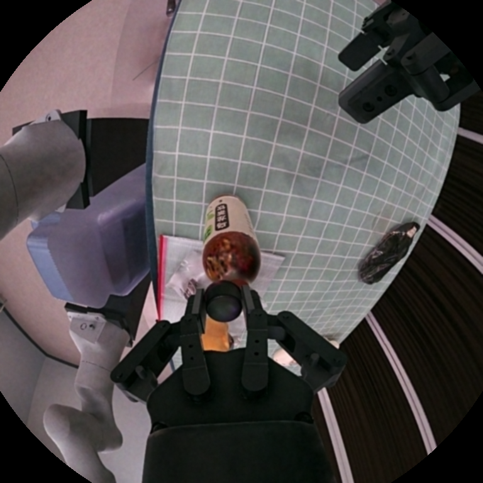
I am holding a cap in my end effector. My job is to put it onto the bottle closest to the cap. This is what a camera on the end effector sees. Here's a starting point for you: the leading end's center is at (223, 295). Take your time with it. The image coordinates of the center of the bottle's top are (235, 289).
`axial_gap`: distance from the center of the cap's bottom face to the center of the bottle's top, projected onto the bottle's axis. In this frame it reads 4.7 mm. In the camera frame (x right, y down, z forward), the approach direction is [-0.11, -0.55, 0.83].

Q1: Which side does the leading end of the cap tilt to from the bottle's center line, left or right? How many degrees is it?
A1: left, 1°
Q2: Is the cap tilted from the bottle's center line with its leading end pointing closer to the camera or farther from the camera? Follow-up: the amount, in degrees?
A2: farther, 14°
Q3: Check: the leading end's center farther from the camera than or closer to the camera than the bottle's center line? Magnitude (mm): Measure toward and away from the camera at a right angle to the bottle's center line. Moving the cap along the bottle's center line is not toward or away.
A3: farther, 2 mm
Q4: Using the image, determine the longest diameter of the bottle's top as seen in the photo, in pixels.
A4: 29 px
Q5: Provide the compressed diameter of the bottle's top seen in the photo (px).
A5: 19 px
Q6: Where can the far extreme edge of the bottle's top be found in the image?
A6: (235, 298)
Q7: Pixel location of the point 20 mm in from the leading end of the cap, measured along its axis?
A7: (224, 309)
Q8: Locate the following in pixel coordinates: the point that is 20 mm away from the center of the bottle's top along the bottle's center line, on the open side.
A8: (237, 306)
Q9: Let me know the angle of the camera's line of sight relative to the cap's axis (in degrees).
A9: 35°
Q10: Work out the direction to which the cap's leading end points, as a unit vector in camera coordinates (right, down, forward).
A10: [-0.12, -0.33, 0.93]
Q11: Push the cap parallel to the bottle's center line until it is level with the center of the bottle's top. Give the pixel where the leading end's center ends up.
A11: (222, 291)
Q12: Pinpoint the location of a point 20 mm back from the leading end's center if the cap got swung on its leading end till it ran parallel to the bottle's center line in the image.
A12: (224, 313)
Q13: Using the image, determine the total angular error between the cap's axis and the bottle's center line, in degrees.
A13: 14°
